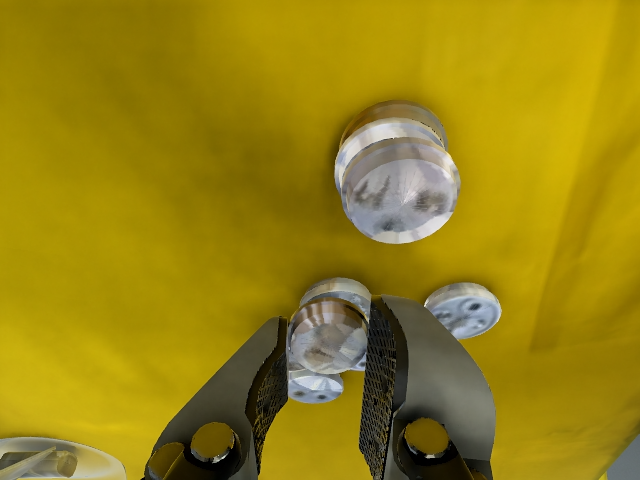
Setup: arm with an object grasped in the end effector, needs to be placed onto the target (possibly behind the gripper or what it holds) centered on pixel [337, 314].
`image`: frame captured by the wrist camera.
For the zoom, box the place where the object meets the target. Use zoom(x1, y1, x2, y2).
zoom(260, 220, 450, 410)
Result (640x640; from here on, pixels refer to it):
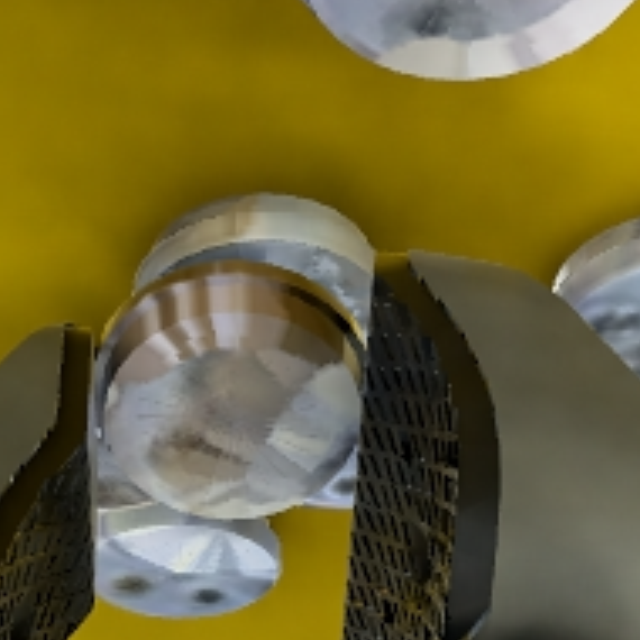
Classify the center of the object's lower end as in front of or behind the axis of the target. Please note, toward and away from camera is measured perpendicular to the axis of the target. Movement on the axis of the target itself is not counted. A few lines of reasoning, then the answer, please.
Leading end at [231, 374], target at [262, 319]
Gap along the axis ≈ 8.4 mm
Pushed straight on, it lands at [230, 301]
Its miss has a component of 18.1 px toward the viewer
Scale that way ≈ 6.12 px/mm
Offset = 18.1 / 6.12 = 3.0 mm
Answer: in front
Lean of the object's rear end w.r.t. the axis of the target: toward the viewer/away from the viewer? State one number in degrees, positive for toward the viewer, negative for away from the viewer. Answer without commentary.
+19
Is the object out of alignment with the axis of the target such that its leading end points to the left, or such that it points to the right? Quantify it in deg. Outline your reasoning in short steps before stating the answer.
Leading end at [231, 374]
10 mm back along its center line: [234, 445]
If it were straight, that would be at [232, 470]
The difference has a component of 2.5 px to the right
At about 11.42 px/mm, that's 2.5 / 11.42 = 0.2 mm
Its rear end leans asin(0.2 / 10) = 1° that way, so its leading end points to the left
Answer: 1 degree left
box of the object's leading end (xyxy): [92, 255, 369, 483]
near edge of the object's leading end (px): [226, 256]
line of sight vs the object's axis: 37 degrees
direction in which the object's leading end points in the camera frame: [-0.01, -0.41, 0.91]
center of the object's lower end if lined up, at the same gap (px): [264, 391]
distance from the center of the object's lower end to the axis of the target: 4.3 mm
